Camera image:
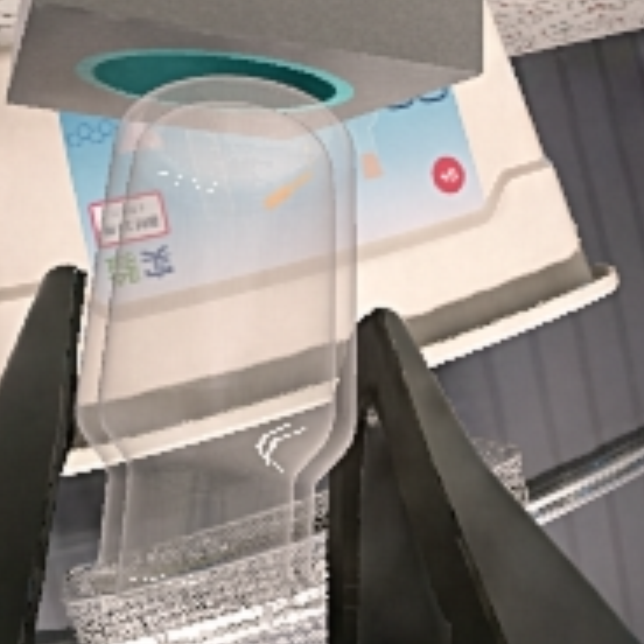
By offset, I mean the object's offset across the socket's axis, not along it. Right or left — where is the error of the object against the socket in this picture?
Right

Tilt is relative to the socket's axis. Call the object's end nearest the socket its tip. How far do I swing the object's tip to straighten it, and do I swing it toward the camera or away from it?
22°, toward the camera
